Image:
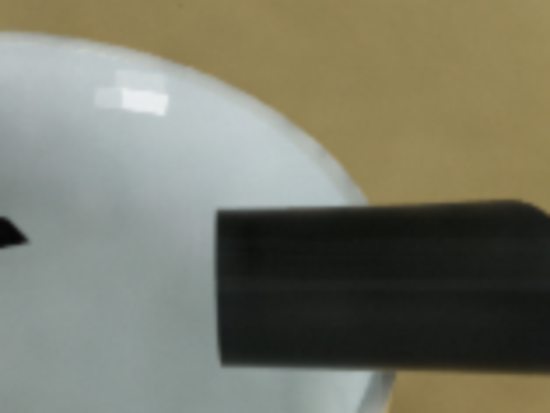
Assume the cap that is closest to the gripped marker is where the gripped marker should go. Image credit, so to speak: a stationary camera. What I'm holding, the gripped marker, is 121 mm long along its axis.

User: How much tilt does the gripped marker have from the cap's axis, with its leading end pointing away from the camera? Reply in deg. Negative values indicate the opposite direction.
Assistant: +12
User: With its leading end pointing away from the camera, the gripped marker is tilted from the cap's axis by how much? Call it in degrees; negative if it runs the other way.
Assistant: +12
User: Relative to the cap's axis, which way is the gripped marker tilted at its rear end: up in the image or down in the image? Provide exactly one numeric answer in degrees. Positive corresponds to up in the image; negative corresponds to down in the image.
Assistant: +18
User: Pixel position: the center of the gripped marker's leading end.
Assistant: (31, 242)
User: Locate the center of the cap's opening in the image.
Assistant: (217, 288)
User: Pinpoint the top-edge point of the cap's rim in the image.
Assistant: (216, 217)
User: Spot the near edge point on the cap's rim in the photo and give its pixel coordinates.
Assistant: (215, 288)
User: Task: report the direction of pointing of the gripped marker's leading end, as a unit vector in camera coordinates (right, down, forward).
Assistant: [0.91, 0.30, 0.30]
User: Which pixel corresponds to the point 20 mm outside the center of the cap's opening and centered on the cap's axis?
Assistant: (14, 292)
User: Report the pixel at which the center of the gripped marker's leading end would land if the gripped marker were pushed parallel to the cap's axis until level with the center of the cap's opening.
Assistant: (218, 239)
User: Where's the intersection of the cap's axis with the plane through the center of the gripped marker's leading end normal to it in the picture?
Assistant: (30, 291)
